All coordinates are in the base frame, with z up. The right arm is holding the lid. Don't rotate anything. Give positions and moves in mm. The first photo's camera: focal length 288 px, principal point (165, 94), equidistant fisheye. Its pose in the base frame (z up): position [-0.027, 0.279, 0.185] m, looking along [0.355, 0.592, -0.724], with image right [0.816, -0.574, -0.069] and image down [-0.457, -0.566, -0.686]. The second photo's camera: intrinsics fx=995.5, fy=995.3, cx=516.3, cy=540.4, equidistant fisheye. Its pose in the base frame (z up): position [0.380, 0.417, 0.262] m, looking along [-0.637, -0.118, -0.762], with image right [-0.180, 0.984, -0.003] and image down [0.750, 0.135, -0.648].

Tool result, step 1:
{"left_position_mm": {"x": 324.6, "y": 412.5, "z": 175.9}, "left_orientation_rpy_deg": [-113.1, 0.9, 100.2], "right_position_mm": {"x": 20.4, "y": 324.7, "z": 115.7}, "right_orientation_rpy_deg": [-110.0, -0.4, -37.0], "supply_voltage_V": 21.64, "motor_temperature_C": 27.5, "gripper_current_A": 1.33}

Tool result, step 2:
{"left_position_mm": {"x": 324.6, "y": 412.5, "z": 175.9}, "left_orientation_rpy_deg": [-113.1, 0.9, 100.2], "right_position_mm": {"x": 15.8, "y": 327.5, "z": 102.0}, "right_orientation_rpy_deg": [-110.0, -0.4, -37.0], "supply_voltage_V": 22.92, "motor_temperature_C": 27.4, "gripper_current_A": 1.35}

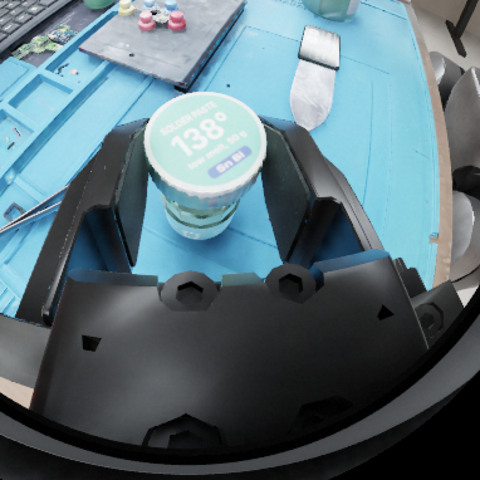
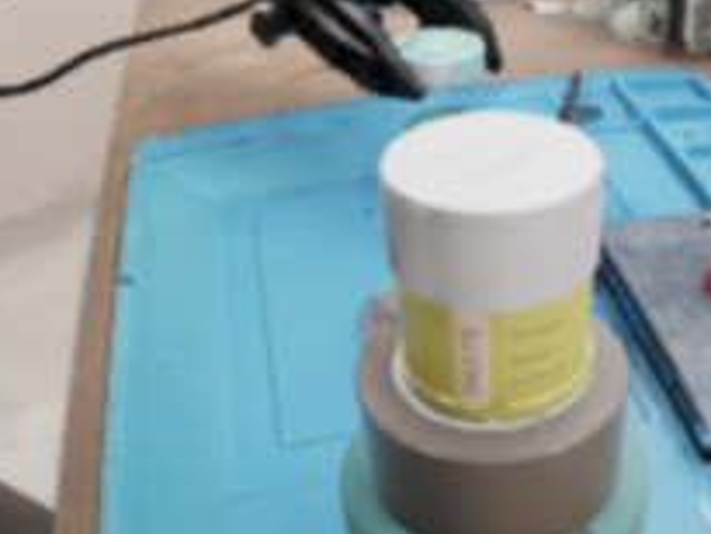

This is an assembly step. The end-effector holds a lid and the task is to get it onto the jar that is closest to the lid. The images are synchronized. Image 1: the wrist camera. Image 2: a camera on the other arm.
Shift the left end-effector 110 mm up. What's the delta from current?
{"x": 0.0, "y": 0.0, "z": 110.0}
